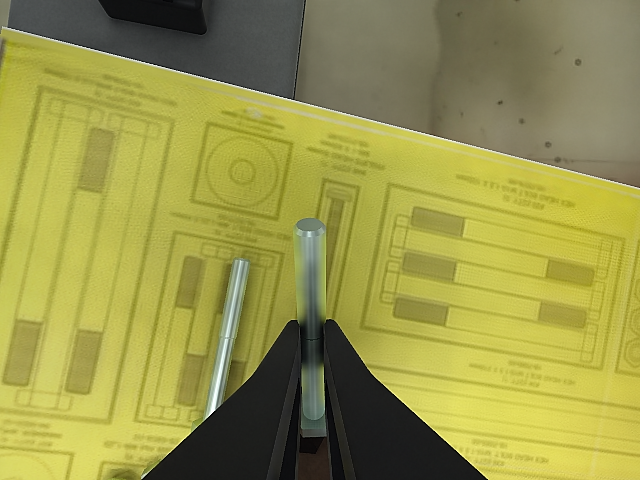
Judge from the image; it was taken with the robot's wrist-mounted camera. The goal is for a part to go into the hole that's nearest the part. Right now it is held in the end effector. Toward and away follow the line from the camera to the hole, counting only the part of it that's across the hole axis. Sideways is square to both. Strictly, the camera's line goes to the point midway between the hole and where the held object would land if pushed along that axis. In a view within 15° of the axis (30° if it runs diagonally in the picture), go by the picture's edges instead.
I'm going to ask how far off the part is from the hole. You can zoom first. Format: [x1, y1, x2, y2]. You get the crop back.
[250, 240, 490, 480]
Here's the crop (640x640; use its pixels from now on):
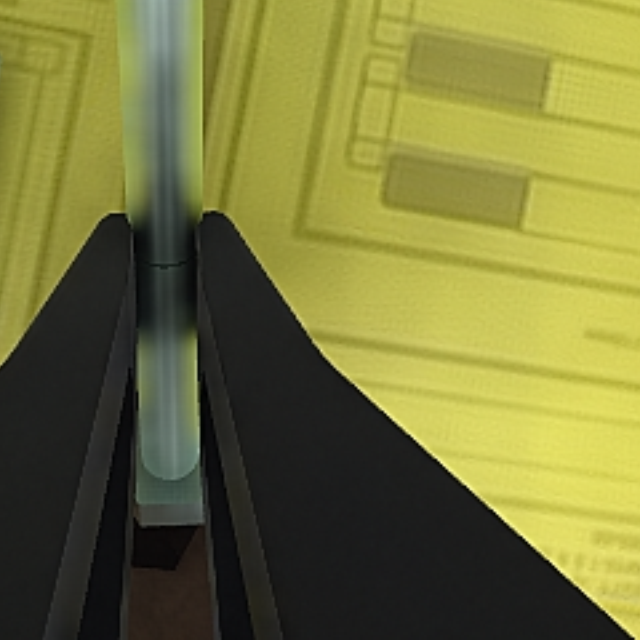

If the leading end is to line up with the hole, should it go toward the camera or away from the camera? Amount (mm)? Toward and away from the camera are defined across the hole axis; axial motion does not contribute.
toward, 3 mm

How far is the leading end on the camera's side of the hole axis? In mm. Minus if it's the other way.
-3

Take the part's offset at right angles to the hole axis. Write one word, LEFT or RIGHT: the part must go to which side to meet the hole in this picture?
LEFT

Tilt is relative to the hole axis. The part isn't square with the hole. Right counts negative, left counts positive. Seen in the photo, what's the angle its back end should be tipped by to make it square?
-14°

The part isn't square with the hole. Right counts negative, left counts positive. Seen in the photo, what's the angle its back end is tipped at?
14°

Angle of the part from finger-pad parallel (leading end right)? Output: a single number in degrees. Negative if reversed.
0

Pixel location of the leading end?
(170, 478)

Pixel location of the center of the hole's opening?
(140, 509)

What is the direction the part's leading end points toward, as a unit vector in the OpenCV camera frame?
[0.01, 0.83, 0.55]

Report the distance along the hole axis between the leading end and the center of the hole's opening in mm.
4 mm

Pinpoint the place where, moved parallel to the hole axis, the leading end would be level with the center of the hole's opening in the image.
(162, 497)

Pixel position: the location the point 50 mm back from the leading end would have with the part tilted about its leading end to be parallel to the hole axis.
(296, 193)
